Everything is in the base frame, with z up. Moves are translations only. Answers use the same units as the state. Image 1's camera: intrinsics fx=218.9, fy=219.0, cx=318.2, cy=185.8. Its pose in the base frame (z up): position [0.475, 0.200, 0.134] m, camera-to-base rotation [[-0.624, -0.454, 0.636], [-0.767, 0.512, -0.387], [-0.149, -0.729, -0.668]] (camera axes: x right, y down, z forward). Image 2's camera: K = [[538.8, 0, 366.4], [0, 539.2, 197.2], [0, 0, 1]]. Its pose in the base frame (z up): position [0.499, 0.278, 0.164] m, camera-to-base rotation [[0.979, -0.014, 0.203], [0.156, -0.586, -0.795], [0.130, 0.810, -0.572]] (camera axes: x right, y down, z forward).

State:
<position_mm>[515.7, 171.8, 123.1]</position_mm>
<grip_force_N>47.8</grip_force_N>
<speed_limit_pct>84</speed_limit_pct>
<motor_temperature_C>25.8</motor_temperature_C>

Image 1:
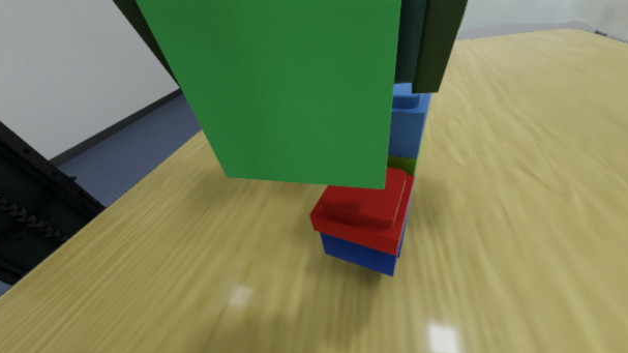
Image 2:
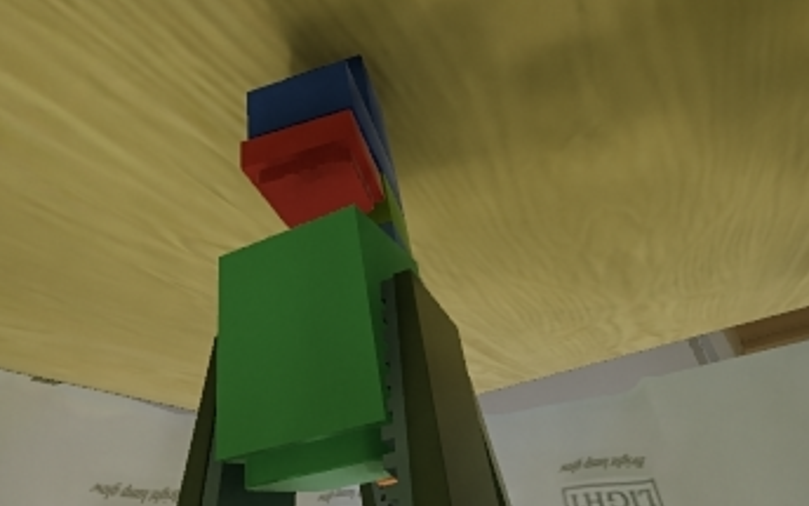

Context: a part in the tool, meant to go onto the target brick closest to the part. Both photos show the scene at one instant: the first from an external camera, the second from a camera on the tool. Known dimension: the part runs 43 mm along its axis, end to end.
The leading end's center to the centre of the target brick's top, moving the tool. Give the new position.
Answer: [518.4, 153.4, 93.6]
